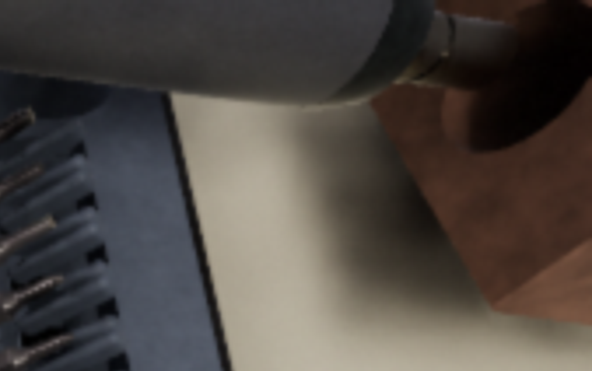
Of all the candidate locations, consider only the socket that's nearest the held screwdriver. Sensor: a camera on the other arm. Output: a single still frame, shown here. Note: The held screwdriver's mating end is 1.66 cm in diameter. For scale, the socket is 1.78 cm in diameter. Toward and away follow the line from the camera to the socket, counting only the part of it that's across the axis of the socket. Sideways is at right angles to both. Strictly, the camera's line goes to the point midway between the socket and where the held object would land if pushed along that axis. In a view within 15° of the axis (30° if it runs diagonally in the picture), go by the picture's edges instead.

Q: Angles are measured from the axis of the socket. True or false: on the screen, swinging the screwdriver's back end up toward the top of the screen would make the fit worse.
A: False

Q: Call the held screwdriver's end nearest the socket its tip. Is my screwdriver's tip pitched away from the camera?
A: No.

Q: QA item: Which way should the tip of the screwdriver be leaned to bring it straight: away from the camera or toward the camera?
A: The tip should be leaned 2° away from the camera.
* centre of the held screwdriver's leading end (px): [488, 58]
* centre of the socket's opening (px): [516, 78]
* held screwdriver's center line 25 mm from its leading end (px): [326, 34]
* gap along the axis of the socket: 5 mm
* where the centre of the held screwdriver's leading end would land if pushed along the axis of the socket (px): [517, 63]
